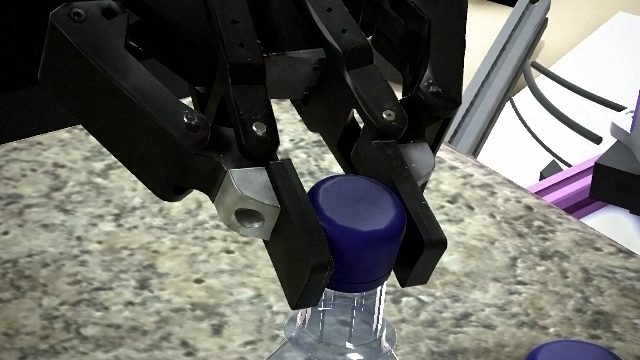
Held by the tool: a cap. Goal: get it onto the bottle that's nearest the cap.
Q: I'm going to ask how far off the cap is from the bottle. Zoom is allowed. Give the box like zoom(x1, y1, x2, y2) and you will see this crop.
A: zoom(260, 180, 420, 340)
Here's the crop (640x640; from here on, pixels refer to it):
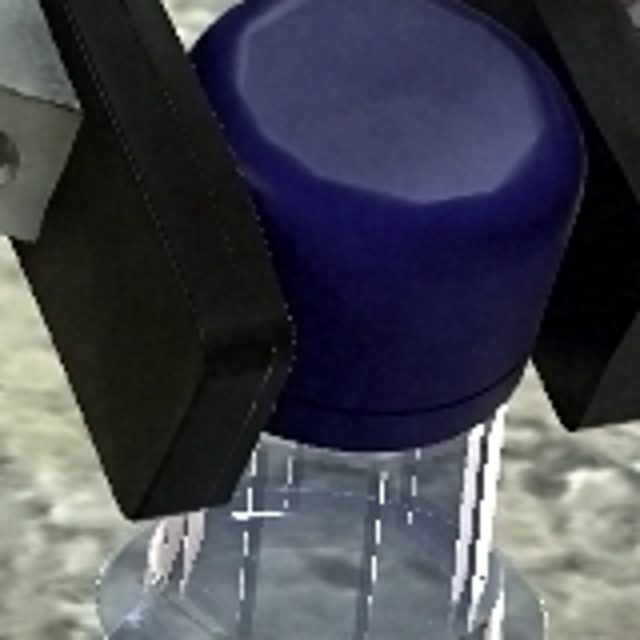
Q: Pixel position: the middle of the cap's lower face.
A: (327, 307)
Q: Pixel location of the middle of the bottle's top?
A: (345, 383)
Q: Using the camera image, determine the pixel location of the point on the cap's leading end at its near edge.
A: (305, 448)
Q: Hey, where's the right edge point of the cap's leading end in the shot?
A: (528, 350)
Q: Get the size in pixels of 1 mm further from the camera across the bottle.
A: 6.9
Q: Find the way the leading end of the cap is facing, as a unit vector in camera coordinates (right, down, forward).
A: [-0.21, 0.74, 0.64]
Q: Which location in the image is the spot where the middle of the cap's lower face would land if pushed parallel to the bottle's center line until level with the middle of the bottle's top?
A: (320, 384)
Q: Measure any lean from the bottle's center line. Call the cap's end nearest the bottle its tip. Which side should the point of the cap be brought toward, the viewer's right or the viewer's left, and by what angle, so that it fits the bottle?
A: The viewer's right, 8°
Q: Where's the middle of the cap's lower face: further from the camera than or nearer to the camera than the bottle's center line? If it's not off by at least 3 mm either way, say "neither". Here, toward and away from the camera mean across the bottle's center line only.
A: neither
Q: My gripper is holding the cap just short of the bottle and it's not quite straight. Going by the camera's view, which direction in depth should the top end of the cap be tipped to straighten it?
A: Away from the camera
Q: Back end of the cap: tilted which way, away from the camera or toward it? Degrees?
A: Toward the camera, 14°
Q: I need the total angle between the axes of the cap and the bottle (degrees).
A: 16
